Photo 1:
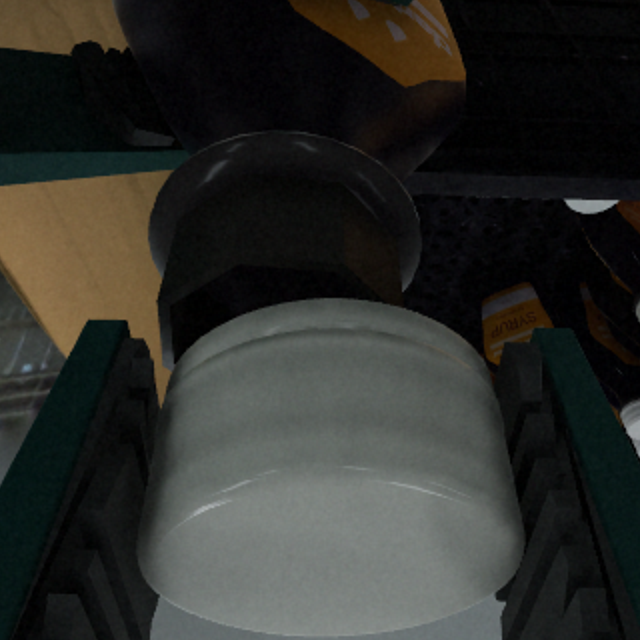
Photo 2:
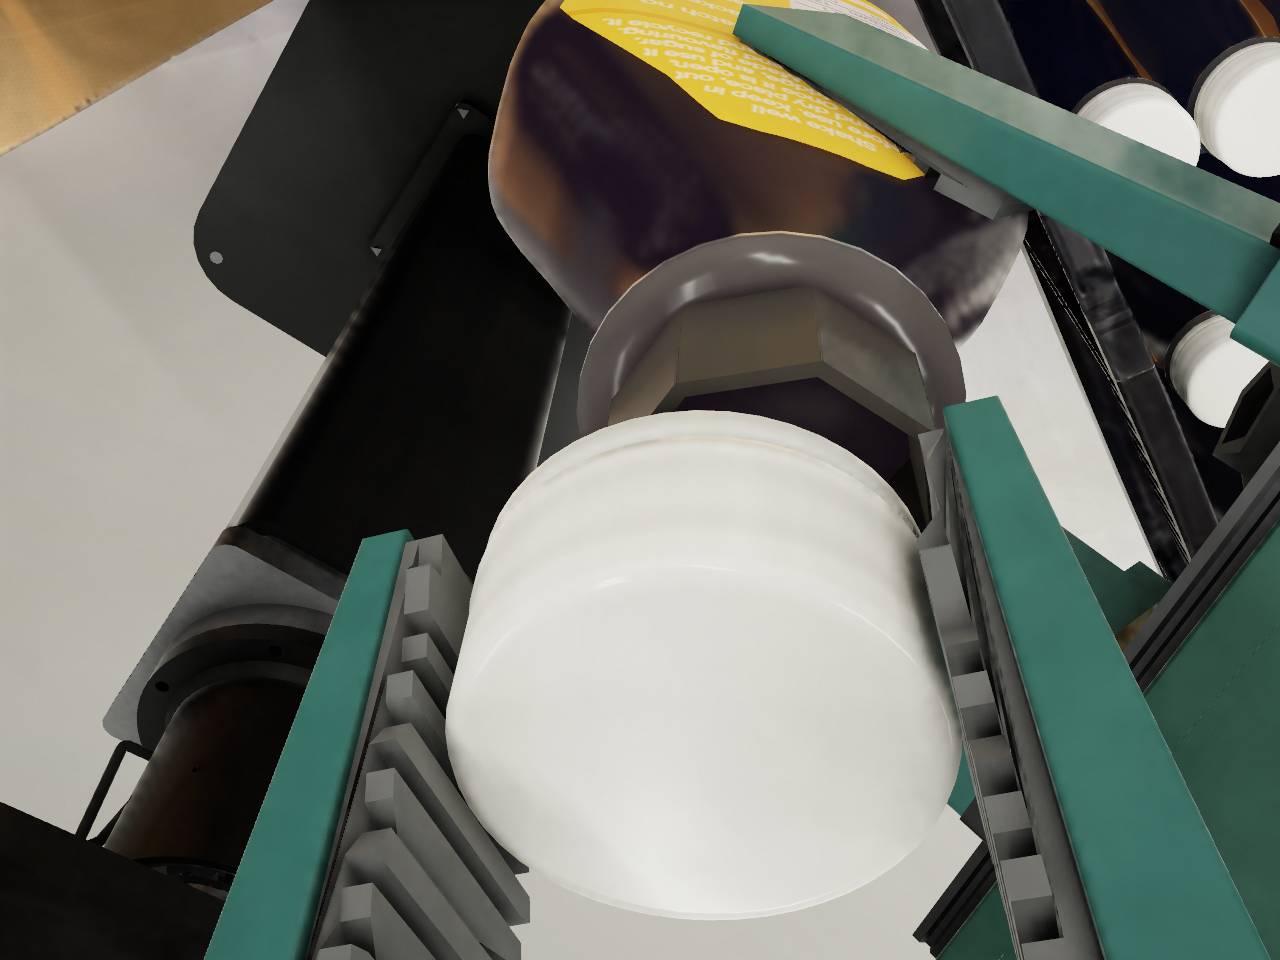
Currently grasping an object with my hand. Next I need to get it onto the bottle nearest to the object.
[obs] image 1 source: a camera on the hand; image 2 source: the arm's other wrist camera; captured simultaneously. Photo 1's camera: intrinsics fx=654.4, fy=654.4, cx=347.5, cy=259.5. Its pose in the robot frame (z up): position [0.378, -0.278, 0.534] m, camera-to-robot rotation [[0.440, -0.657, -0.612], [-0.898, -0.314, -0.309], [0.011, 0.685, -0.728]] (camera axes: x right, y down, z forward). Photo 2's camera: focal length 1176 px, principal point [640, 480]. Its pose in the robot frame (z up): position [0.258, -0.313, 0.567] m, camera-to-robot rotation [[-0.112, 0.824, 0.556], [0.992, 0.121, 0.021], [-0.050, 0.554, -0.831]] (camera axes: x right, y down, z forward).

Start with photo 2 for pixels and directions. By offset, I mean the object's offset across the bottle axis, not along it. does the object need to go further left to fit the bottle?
no

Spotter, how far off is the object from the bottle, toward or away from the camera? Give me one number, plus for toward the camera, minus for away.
-1.4 mm

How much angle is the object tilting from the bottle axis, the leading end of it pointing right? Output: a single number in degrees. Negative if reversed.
0.8

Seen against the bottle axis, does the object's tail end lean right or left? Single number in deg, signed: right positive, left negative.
-0.8

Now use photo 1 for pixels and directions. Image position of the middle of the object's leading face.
[330, 407]

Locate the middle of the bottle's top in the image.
[281, 345]

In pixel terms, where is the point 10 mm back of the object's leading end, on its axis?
[331, 488]

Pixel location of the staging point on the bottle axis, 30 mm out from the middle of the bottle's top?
[260, 602]

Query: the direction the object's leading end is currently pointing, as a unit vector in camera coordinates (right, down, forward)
[-0.03, -0.68, 0.73]

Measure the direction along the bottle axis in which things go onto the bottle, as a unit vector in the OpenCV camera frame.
[-0.01, -0.69, 0.73]

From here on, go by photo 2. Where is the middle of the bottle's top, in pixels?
[772, 518]

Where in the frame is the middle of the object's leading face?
[704, 596]

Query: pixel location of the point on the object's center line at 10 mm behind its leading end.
[702, 681]

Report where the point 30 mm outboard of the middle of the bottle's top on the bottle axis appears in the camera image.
[792, 778]

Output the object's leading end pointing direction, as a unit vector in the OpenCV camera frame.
[0.06, -0.57, 0.82]

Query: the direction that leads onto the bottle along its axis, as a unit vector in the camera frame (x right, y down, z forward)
[0.05, -0.55, 0.83]

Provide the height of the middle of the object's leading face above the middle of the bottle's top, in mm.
8.9 mm

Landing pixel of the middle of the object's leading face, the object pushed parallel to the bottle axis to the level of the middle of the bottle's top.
[704, 533]

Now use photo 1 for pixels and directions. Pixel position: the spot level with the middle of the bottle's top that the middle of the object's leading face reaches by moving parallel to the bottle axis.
[331, 346]

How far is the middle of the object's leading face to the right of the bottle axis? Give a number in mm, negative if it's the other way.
6.2

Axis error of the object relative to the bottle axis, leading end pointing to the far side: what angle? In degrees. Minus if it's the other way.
0.6

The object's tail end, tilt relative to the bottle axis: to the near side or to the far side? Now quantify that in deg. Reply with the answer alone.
near side, 0.6°
